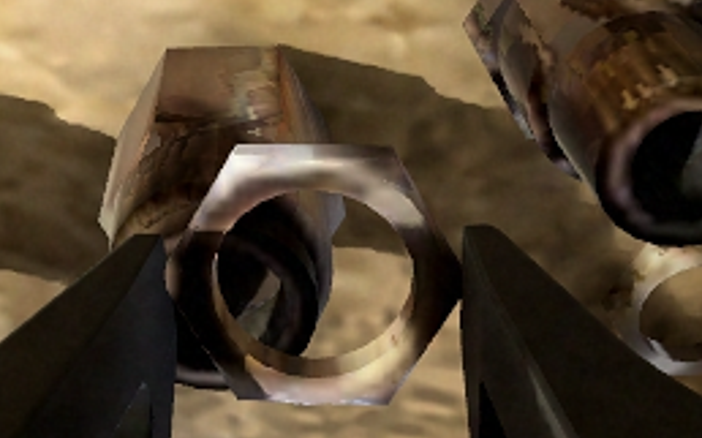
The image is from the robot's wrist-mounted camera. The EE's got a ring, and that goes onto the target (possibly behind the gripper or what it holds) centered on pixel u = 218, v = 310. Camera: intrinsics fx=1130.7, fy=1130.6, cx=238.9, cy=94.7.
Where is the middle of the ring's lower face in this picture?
(313, 268)

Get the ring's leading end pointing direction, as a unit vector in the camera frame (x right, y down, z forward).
[0.08, -0.26, 0.96]

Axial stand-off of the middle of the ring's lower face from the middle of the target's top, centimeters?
0.6 cm

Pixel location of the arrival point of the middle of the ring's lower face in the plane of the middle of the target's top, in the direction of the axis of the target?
(310, 234)

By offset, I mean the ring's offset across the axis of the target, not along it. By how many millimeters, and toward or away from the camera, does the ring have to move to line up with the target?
9 mm away from the camera.

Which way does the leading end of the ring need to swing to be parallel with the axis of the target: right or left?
Left

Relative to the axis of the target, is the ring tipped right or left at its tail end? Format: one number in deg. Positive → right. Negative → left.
-4

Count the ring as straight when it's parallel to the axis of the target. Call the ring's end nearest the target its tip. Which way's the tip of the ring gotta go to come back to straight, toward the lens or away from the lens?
Toward

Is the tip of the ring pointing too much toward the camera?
No

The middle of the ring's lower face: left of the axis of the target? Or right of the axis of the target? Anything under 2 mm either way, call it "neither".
Right

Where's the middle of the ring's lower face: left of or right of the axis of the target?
Right
